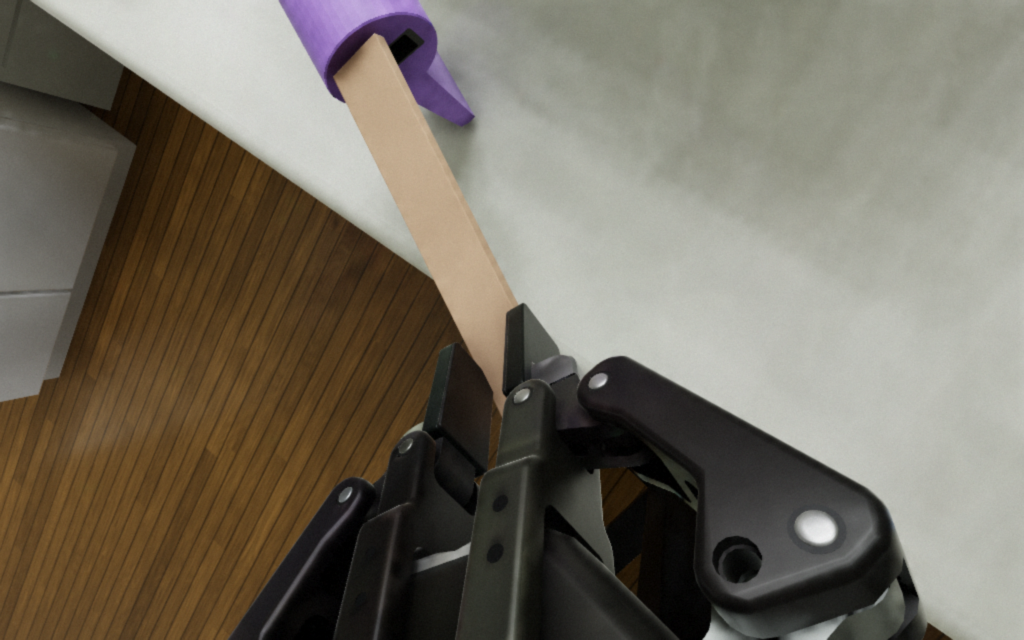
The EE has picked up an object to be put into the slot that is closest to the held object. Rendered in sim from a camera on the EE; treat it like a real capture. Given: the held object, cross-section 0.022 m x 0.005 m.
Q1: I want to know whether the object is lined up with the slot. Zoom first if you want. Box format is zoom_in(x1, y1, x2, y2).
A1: zoom_in(230, 0, 520, 290)
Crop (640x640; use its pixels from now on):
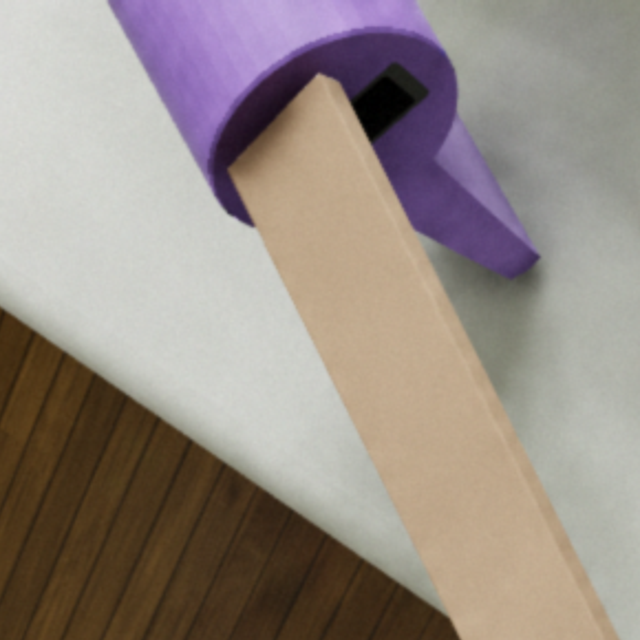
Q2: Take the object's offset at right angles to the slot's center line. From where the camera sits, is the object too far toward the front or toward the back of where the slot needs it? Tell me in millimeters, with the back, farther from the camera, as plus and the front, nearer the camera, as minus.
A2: -12.6 mm
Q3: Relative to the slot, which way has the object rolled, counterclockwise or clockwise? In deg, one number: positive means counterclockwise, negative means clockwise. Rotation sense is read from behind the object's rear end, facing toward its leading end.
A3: 9
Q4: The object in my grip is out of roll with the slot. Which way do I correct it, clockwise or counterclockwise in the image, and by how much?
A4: Clockwise, by 9°.
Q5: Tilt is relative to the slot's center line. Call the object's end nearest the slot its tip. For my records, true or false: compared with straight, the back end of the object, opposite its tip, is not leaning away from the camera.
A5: False
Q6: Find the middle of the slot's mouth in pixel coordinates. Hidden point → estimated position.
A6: [339, 142]
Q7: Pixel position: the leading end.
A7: [282, 127]
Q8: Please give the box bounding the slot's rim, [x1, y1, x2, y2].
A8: [262, 74, 416, 203]
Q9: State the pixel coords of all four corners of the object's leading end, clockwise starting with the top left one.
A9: [318, 71], [341, 82], [249, 177], [225, 169]
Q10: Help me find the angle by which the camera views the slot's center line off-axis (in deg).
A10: 56
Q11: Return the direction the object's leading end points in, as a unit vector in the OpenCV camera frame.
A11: [-0.45, -0.89, 0.04]
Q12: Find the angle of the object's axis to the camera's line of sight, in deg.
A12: 56
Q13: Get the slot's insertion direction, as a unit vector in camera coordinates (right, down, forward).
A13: [-0.49, -0.87, 0.07]
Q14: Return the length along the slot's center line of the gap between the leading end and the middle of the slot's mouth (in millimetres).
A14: 1.9
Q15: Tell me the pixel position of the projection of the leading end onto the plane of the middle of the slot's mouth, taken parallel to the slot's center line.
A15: [276, 116]
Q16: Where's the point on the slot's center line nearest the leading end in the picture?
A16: [345, 151]
